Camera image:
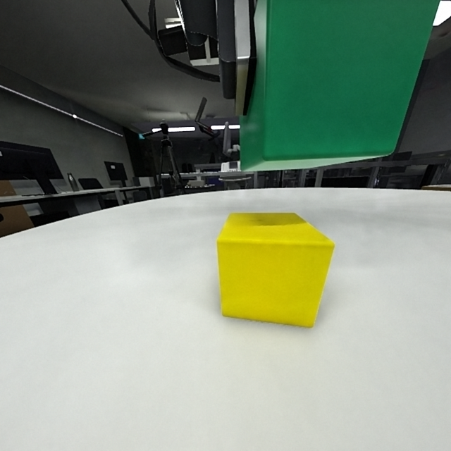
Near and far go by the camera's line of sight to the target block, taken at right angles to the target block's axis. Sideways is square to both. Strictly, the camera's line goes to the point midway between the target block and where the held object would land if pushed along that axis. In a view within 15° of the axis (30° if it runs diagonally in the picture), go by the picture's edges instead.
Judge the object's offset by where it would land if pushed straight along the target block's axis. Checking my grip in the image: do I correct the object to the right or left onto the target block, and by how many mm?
Left, 12.2 mm
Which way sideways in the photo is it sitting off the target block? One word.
right
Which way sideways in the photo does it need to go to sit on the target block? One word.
left
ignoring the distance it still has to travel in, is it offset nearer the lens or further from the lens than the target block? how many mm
further from the lens, 8.6 mm
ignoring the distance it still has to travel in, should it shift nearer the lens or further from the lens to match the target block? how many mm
nearer the lens, 8.6 mm
